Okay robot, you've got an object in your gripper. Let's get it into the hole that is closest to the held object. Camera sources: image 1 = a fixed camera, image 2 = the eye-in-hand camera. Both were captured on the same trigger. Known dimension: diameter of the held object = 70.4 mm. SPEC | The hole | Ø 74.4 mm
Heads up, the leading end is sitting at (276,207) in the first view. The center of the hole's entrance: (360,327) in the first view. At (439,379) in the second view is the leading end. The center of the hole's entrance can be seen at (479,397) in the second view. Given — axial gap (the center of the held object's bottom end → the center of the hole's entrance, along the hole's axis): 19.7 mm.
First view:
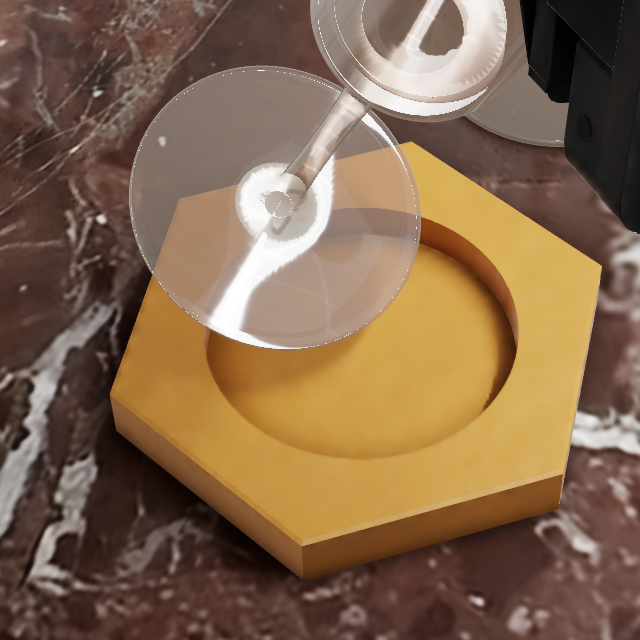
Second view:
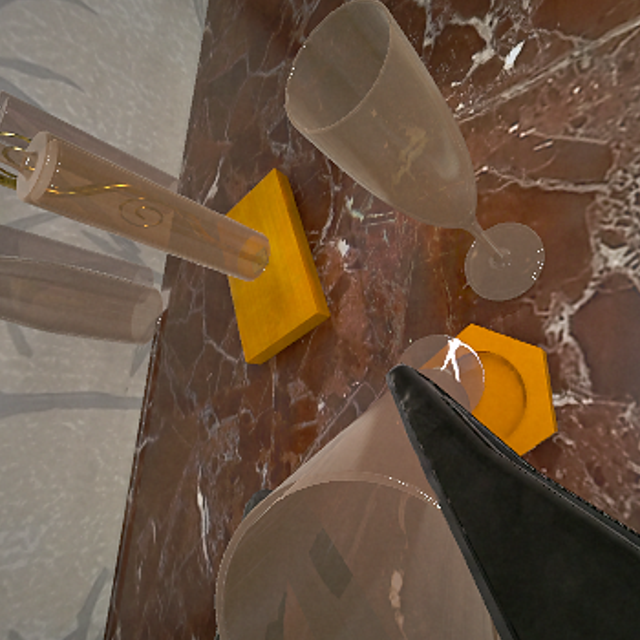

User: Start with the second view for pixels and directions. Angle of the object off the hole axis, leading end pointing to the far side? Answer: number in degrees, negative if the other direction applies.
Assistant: 25
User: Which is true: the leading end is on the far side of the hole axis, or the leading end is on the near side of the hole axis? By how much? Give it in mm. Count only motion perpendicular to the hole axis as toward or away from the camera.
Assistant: 26.8 mm to the far side
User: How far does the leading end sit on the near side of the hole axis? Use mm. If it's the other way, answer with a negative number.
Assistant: -26.8
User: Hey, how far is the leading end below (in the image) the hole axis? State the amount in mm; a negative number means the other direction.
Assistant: -9.7
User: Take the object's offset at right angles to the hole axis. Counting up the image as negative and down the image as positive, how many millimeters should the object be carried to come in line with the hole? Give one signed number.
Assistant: +9.7 mm
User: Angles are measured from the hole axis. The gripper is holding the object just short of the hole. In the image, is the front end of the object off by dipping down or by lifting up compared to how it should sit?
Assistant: up
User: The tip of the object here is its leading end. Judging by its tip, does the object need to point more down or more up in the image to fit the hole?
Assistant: down
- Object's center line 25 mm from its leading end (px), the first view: (304,169)
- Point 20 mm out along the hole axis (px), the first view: (359,274)
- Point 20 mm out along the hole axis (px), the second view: (469,396)
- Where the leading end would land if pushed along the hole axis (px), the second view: (450,381)
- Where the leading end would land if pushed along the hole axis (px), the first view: (279,260)
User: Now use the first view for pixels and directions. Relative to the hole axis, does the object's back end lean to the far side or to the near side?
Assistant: Near side
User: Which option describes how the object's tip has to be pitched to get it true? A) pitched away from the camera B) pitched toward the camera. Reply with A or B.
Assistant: B
